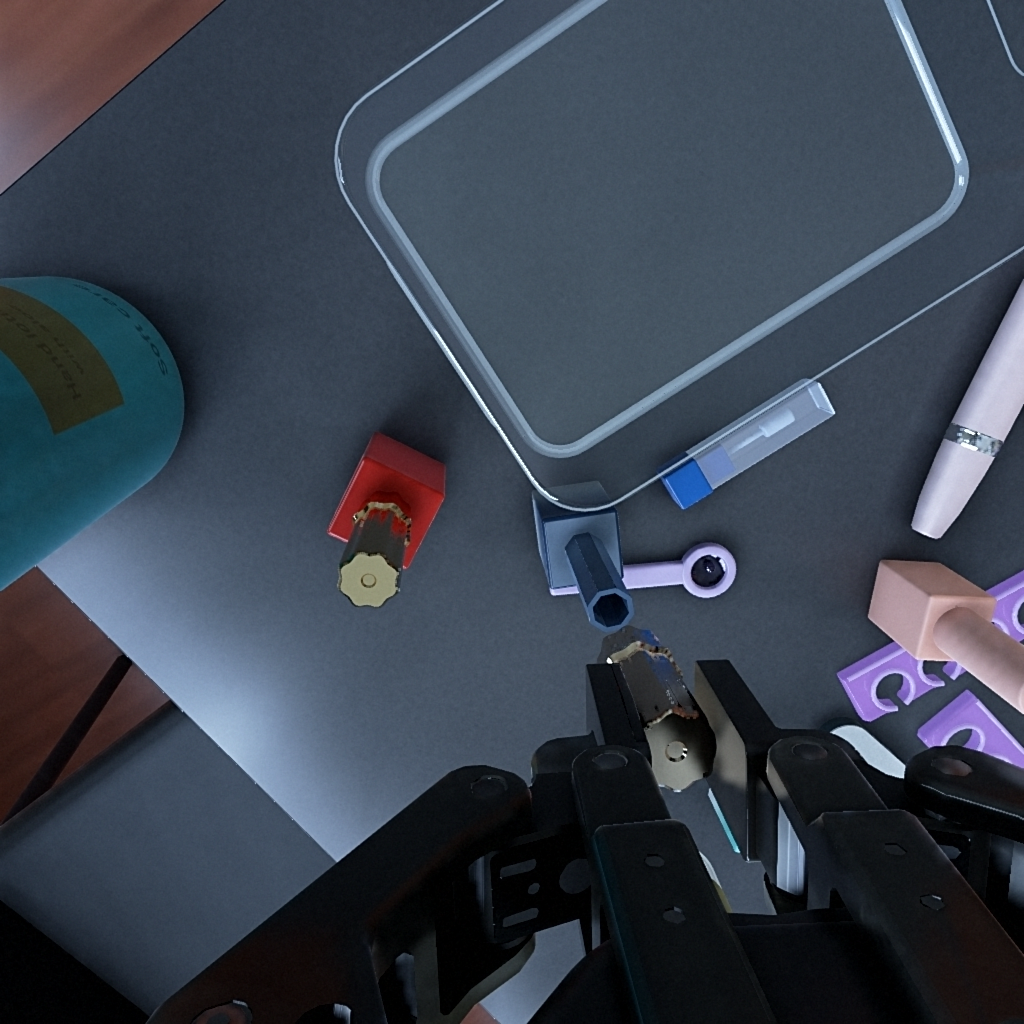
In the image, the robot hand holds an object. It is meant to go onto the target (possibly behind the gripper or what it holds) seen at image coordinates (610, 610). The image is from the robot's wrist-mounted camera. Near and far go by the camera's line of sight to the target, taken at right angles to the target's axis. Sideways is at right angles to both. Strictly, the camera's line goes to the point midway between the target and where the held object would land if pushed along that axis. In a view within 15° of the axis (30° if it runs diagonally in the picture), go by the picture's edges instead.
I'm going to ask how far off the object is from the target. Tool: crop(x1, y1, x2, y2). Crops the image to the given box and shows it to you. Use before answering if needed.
crop(530, 490, 820, 780)
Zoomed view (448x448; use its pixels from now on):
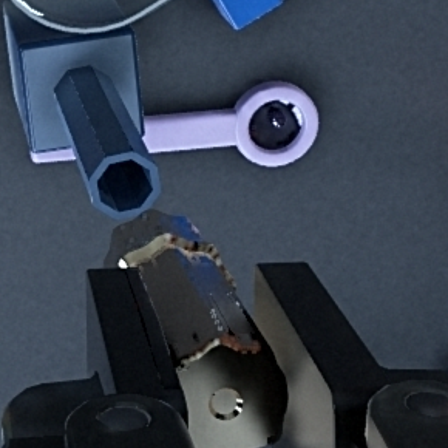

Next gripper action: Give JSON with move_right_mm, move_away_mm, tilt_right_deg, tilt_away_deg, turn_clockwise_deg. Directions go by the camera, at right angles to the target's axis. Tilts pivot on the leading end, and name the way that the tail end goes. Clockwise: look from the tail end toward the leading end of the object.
{"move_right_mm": 0.4, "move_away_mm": 0.2, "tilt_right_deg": -1, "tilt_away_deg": 9, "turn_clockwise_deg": 0}

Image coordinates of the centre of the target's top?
[124, 185]

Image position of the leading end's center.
[155, 260]

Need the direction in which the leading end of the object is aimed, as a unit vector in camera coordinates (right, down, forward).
[-0.01, -0.15, 0.99]

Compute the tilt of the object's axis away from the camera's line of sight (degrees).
20 degrees

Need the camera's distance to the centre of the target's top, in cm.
23.6 cm

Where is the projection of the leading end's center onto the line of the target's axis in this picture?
[158, 260]

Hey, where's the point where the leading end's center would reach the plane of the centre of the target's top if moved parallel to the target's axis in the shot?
[122, 185]
